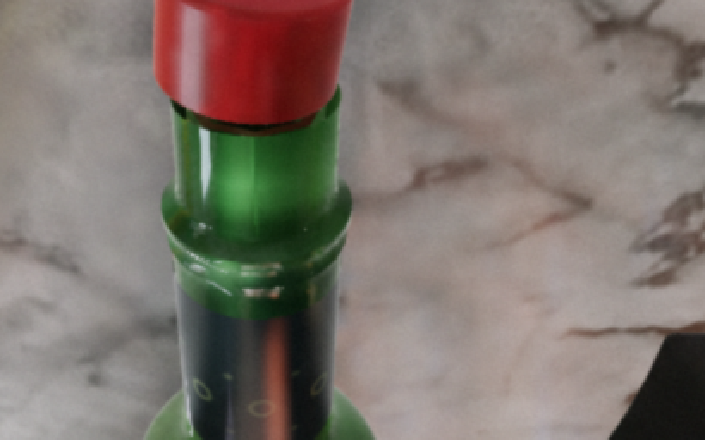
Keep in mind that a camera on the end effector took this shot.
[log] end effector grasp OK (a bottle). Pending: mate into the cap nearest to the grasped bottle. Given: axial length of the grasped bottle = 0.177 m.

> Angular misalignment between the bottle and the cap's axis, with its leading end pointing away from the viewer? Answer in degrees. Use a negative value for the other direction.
4
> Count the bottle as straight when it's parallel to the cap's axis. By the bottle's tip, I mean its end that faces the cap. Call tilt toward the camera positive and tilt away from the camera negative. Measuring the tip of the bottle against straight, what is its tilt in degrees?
-4°
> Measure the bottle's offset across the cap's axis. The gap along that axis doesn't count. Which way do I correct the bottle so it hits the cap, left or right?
left
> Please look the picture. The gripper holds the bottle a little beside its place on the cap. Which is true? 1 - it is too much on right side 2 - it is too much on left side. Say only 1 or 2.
1
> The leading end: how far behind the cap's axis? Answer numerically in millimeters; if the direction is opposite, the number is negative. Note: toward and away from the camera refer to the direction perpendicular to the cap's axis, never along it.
0.4
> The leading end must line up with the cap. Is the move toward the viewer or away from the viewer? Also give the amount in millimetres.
0.4 mm toward
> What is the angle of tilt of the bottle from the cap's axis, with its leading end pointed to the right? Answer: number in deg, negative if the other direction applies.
-6
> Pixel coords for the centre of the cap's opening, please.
x=246, y=70
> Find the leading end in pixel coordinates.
x=255, y=91
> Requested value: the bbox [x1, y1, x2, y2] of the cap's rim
[156, 29, 334, 122]
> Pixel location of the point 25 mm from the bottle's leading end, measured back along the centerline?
x=257, y=240
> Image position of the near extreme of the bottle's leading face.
x=250, y=136
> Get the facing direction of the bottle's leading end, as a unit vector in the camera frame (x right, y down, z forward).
[0.00, -0.88, -0.48]
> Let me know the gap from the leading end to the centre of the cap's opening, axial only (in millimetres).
3.2
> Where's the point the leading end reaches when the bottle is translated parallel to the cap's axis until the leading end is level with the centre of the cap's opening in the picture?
x=258, y=70
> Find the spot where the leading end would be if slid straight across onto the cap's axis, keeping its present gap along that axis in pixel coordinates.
x=243, y=91
